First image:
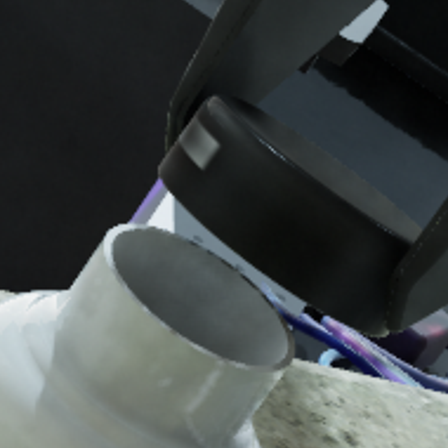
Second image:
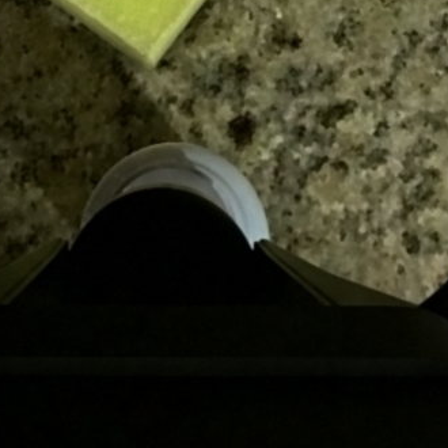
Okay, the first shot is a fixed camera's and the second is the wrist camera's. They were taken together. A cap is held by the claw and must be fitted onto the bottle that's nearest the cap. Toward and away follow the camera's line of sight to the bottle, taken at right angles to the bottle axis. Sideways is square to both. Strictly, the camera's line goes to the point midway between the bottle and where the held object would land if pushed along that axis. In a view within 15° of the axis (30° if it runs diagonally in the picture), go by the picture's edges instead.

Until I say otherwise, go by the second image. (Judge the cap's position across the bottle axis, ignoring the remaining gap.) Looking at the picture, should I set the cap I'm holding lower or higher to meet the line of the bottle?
higher
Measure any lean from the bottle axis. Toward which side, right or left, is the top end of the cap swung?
right
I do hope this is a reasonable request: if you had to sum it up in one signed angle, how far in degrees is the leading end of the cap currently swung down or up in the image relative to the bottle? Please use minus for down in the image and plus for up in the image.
+13°
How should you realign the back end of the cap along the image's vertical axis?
Tilt it up
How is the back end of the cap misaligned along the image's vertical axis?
Tilted down
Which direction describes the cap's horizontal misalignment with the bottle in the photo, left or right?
Left
